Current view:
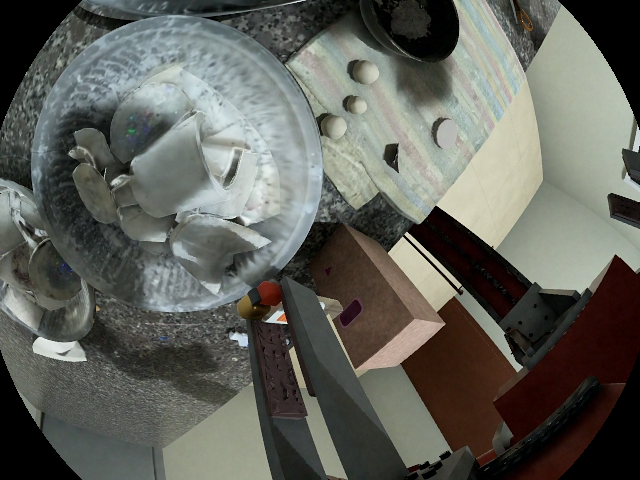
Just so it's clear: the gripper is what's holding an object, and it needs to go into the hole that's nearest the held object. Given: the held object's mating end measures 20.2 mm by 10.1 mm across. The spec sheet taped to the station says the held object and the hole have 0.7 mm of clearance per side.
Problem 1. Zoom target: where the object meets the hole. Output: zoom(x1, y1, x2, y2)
zoom(200, 210, 380, 390)
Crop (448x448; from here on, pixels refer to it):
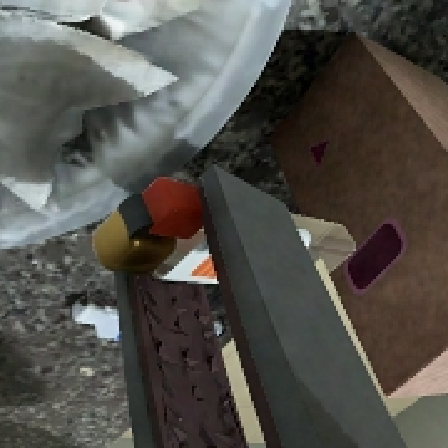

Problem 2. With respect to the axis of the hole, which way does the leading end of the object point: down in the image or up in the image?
up

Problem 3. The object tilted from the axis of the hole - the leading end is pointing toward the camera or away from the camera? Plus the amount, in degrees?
away, 18°

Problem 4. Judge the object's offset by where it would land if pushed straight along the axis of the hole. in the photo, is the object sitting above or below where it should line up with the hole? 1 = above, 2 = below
2

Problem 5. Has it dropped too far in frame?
Yes

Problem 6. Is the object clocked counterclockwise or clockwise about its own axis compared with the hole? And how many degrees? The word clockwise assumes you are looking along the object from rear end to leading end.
0°
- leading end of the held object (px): [327, 257]
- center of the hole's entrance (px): [374, 256]
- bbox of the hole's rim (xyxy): [345, 218, 405, 294]
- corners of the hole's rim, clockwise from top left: [389, 218], [405, 247], [359, 294], [345, 265]
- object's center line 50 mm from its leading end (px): [205, 239]
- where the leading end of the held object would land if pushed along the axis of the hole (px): [373, 265]
